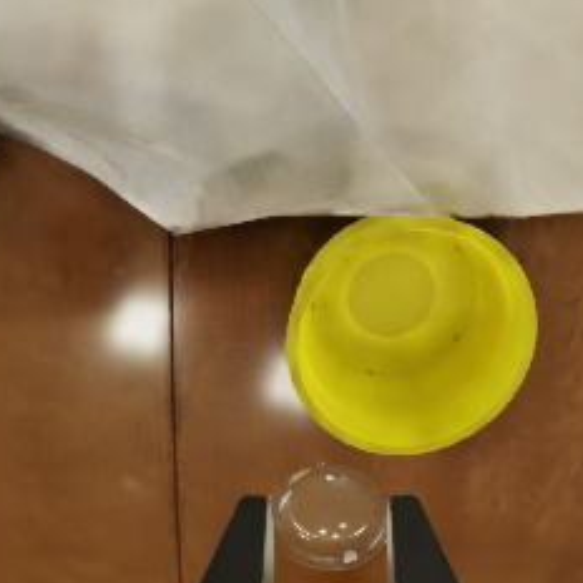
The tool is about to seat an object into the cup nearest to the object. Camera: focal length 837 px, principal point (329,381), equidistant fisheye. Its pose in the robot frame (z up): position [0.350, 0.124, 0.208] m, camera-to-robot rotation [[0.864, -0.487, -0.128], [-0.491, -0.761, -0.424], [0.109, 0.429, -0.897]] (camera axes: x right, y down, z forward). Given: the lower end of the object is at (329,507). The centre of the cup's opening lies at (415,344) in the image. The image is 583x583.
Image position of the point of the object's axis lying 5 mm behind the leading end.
(330,526)
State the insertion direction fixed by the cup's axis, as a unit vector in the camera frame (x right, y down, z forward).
[-0.11, -0.43, 0.90]
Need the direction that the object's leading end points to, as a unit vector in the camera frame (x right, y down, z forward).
[-0.05, -0.43, 0.90]
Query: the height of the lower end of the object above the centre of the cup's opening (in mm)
66
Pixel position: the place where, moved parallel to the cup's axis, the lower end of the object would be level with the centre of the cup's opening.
(297,341)
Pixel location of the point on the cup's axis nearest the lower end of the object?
(498,505)
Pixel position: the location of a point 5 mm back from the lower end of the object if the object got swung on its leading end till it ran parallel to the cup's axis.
(332,526)
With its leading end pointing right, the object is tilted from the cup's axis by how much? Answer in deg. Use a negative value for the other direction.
3
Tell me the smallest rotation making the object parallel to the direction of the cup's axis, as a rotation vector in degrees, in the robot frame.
[1, 3, 0]
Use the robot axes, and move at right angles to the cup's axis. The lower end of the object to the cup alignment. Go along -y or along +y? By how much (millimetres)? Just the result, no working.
15 mm -y
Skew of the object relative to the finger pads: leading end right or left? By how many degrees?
3° left
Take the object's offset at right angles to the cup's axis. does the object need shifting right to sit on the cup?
yes
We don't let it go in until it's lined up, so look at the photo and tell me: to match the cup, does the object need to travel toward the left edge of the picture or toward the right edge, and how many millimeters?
Toward the right edge, 25 mm
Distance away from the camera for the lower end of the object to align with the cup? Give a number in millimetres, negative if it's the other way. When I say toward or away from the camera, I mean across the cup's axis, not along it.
11
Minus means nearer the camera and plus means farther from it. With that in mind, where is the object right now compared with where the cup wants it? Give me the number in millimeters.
-11 mm
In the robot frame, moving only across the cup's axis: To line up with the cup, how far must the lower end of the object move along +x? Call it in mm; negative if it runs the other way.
23
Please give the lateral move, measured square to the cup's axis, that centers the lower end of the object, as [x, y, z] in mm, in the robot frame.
[22.8, -15.1, 0.0]
